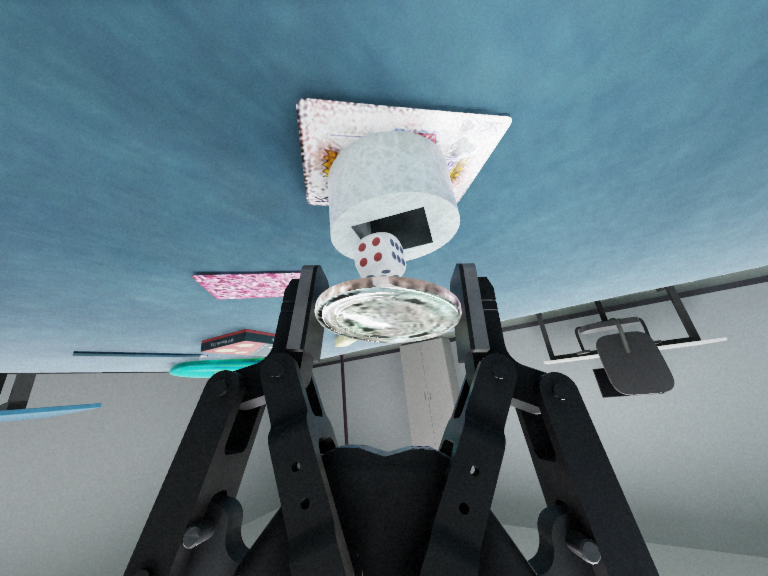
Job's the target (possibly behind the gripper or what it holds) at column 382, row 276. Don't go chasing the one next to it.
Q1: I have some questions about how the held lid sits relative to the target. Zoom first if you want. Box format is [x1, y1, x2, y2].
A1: [260, 180, 470, 390]
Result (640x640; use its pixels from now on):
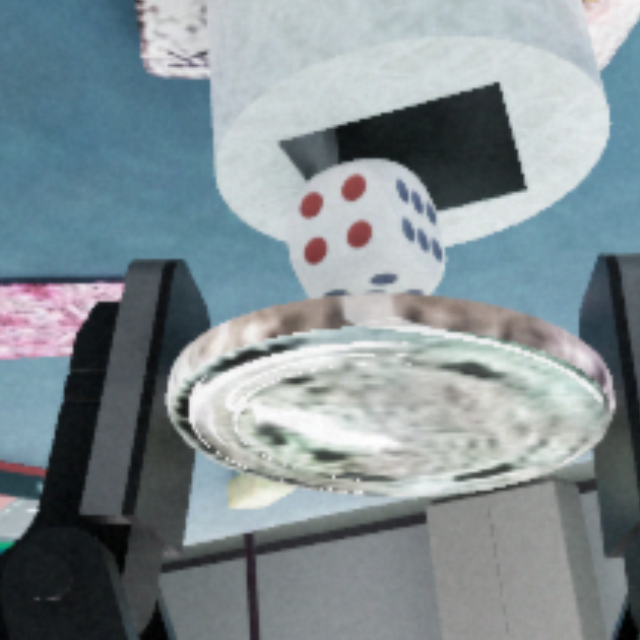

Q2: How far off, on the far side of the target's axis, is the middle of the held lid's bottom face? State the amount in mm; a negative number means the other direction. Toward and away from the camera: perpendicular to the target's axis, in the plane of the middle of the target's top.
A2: 3

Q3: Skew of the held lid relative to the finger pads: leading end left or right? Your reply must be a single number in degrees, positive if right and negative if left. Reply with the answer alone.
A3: 0

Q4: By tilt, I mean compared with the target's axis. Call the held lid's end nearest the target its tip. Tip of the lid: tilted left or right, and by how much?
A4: Right by 7°

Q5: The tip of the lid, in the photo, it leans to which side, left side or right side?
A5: right

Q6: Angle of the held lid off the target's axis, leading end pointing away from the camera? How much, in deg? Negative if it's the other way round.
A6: 9

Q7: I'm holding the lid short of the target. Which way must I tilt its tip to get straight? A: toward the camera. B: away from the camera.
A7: A

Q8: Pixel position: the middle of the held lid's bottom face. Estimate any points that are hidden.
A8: x=389, y=405

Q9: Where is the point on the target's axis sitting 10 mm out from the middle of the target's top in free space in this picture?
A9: x=382, y=361

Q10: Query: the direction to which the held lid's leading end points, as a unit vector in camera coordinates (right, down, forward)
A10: [0.02, -0.88, 0.48]

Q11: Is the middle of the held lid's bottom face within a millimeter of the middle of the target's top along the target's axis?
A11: no

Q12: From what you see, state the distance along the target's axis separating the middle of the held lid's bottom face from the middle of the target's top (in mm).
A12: 16

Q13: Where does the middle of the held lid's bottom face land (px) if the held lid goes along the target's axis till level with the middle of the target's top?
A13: x=377, y=301

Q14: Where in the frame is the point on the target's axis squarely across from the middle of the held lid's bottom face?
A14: x=386, y=400
